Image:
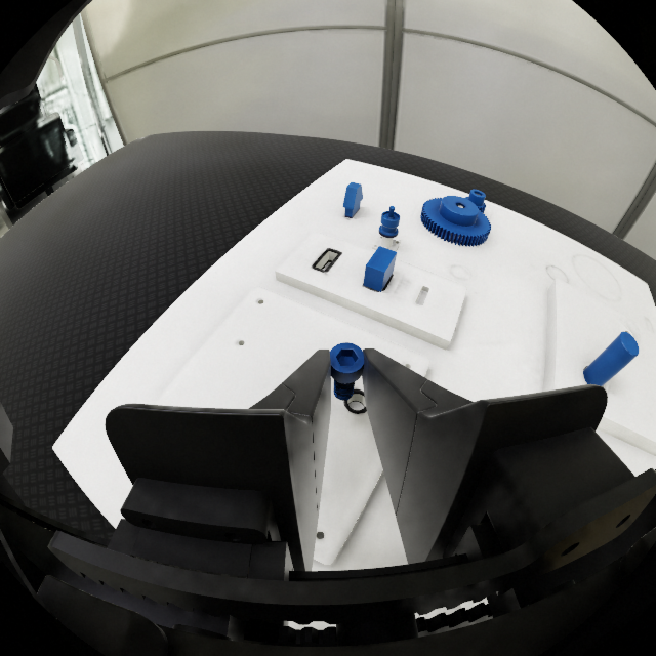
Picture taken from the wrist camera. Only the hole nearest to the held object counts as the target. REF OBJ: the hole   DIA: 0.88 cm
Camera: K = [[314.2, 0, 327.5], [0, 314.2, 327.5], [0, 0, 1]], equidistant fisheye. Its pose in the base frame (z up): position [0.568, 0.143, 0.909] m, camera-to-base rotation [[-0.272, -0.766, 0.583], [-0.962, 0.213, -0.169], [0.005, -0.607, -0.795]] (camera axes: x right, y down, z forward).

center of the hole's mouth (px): x=357, y=401
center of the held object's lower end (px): x=343, y=392
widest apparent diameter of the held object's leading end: 19 px
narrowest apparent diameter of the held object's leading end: 17 px
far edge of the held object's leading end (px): x=344, y=383
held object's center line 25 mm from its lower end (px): x=346, y=361
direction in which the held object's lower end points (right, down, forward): [0.00, 0.60, 0.80]
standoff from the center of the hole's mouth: 15.0 mm
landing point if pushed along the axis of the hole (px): x=341, y=406
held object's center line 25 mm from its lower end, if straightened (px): x=346, y=361
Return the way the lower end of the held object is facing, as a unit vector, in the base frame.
[0.01, 0.00, -1.00]
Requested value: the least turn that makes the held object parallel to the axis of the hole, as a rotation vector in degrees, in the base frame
[0, 0, 0]
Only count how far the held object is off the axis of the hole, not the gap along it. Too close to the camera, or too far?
Too close.
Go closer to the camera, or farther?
Farther.
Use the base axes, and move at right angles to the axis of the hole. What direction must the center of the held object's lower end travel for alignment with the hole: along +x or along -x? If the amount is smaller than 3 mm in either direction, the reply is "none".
none
